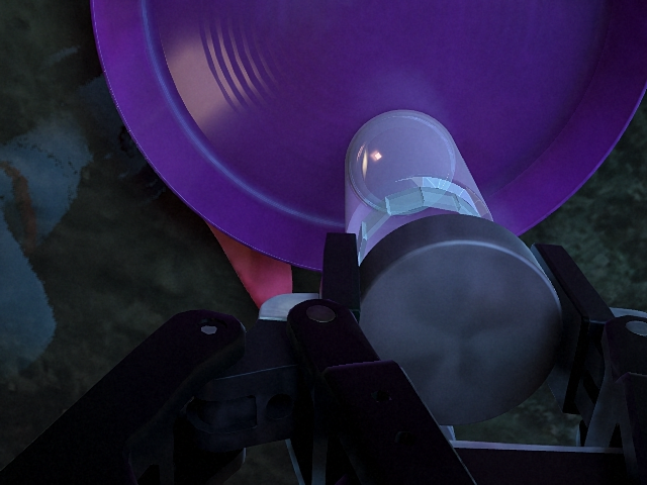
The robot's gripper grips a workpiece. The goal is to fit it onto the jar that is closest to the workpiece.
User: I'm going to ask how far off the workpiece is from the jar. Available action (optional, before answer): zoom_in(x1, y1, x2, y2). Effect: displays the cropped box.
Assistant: zoom_in(257, 95, 647, 485)
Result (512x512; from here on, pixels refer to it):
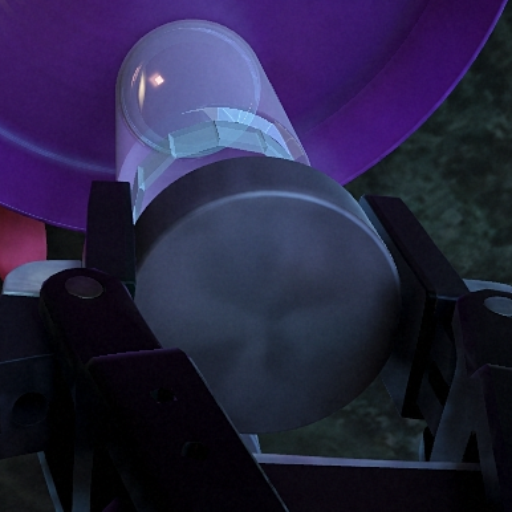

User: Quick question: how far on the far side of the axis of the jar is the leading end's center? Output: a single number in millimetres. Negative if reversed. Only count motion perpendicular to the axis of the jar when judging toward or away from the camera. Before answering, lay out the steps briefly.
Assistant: Leading end at [248, 275], jar at [221, 225]
Gap along the axis ≈ 33.2 mm
Pushed straight on, it lands at [226, 195]
Its miss has a component of 28.1 px towards the camera
Scale that way ≈ 4.51 px/mm
Offset = 28.1 / 4.51 = 6.2 mm
Final answer: -6.2

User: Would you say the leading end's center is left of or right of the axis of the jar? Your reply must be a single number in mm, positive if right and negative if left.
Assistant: 2.5
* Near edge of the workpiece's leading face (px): [219, 159]
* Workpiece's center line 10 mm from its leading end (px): [257, 305]
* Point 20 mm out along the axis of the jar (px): [232, 272]
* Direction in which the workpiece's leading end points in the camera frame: [0.01, -0.38, 0.92]
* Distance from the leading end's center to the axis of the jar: 6.7 mm
